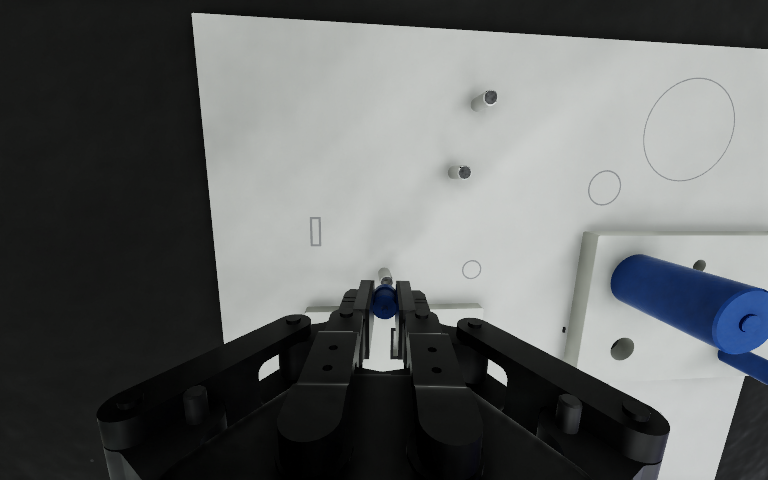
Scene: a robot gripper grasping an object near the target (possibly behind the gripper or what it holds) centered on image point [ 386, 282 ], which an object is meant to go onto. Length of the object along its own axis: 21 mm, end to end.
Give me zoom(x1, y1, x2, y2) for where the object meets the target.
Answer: zoom(330, 240, 430, 340)
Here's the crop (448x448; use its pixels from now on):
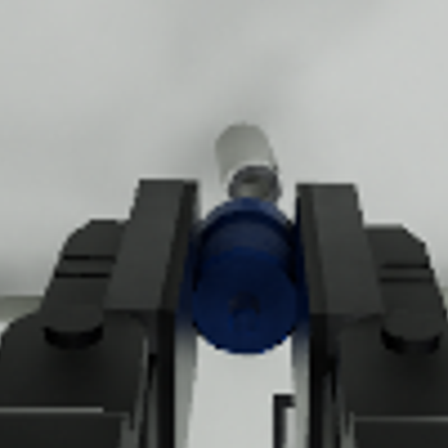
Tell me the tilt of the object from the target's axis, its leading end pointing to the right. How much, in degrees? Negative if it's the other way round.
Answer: 6
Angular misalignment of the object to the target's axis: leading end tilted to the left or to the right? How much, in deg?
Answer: 6° right
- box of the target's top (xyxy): [223, 160, 285, 219]
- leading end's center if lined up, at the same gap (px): (270, 243)
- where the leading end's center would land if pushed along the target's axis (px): (232, 191)
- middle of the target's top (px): (254, 190)
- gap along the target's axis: 18.4 mm
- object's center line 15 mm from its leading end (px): (245, 300)
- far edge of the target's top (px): (262, 218)
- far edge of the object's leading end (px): (259, 293)
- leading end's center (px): (246, 245)
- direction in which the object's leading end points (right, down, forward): [0.01, -0.22, 0.98]
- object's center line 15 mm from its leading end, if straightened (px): (260, 299)
